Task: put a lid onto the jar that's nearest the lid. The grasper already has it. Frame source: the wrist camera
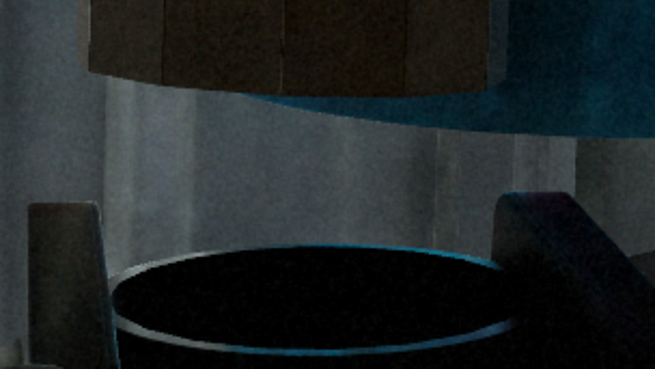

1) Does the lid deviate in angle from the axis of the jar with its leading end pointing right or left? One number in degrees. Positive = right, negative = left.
-4

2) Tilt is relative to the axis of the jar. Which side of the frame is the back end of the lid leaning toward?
Right

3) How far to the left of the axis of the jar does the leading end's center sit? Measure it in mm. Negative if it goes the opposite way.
-3

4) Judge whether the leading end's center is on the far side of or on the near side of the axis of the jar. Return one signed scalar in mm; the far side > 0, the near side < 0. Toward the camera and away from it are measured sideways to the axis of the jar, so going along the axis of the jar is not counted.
8

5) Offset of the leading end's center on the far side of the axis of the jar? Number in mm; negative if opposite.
8

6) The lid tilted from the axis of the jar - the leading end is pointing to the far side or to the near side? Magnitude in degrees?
1° to the far side

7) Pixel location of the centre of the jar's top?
(289, 70)

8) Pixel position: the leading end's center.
(315, 291)

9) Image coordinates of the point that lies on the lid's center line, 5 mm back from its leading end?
(317, 343)

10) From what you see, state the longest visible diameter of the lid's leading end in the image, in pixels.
464

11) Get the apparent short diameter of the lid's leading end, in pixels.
114

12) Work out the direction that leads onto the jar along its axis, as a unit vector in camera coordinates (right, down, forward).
[0.03, -1.00, -0.08]

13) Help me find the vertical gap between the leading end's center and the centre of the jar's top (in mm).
22

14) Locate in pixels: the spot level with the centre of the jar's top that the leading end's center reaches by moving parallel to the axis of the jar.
(325, 60)

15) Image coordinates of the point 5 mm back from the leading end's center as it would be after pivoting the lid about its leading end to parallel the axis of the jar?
(313, 343)
